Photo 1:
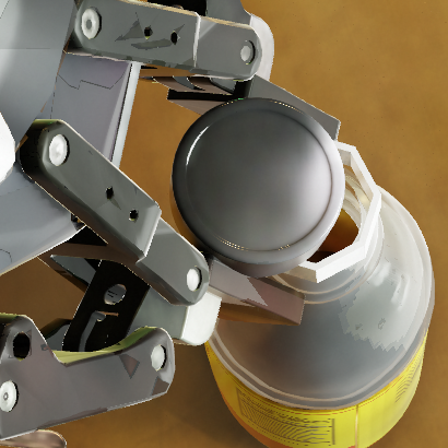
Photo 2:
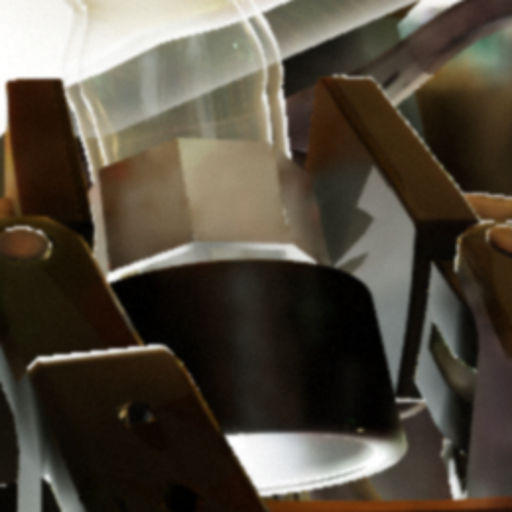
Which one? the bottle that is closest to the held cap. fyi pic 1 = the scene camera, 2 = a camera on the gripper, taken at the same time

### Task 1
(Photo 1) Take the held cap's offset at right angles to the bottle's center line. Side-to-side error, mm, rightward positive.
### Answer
-11.8 mm

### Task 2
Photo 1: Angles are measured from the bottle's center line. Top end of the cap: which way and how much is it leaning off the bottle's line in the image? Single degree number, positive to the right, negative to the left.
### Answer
7.1°
